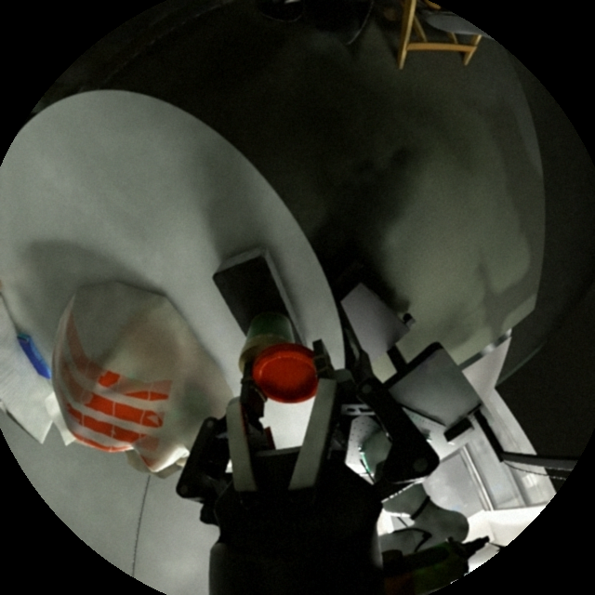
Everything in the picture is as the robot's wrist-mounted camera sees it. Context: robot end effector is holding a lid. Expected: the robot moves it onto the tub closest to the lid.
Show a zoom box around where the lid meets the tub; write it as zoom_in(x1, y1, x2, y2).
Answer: zoom_in(190, 250, 380, 440)
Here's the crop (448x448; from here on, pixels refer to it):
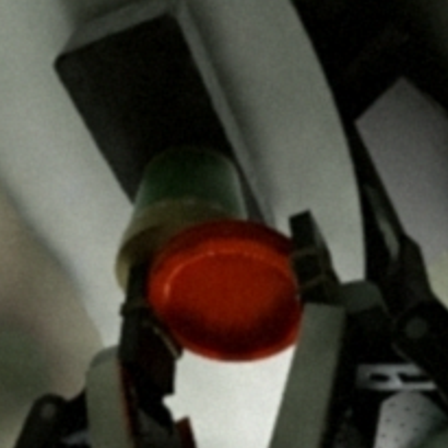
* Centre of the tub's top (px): (187, 276)
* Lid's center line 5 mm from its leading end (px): (232, 302)
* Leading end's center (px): (233, 291)
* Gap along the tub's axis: 9.8 mm
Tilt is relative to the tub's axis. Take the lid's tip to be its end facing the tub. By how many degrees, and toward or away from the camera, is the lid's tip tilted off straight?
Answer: 9 degrees, away from the camera.
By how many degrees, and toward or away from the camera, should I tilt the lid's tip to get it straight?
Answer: 9 degrees, toward the camera.
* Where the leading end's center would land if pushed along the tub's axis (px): (231, 268)
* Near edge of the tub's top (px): (184, 220)
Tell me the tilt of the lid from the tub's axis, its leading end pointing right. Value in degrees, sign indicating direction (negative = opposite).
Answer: 6
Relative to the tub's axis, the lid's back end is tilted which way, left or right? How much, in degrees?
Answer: 6° left
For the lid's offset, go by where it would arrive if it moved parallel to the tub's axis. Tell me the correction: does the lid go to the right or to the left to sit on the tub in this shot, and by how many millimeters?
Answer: To the left, 14.1 millimeters
